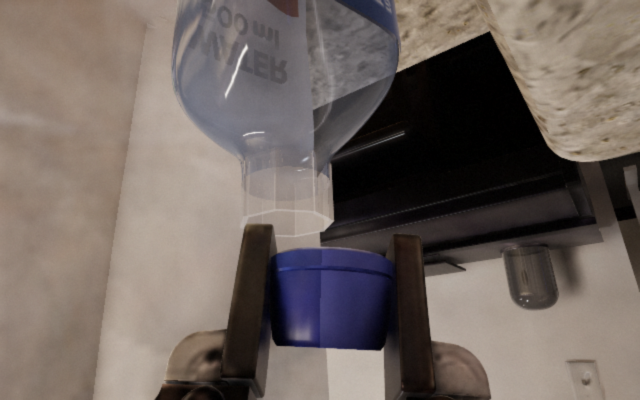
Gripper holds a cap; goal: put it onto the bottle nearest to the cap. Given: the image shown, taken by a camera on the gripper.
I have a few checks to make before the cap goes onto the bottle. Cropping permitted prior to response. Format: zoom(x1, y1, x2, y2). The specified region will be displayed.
zoom(190, 90, 500, 400)
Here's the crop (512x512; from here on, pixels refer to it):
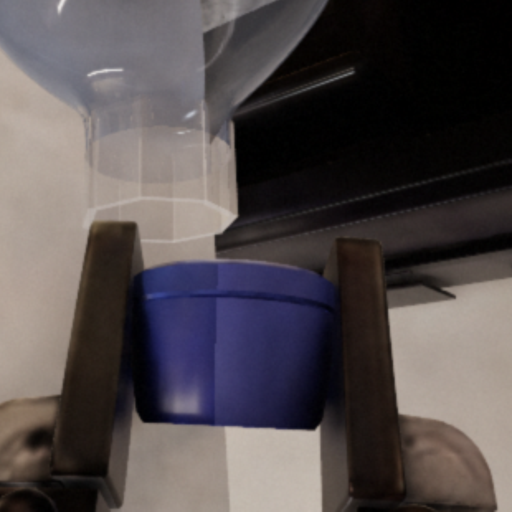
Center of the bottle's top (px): [159, 222]
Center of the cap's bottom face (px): [233, 281]
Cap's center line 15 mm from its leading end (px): [229, 380]
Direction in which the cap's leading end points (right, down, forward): [0.05, -0.94, 0.34]
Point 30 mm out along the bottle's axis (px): [161, 412]
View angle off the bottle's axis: 73 degrees
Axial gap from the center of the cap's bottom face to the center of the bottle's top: 11.0 mm
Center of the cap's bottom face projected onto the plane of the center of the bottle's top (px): [230, 214]

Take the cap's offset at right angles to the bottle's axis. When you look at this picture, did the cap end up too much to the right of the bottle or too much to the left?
right

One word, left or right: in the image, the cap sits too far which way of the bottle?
right

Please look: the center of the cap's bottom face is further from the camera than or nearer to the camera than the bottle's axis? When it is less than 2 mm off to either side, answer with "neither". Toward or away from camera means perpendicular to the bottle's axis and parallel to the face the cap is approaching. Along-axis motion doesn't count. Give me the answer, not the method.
Nearer

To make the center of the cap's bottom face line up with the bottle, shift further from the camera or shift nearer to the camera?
Further

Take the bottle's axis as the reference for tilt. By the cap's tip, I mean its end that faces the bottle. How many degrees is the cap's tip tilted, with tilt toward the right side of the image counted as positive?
5°

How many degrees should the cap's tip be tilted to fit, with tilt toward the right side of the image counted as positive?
-5°
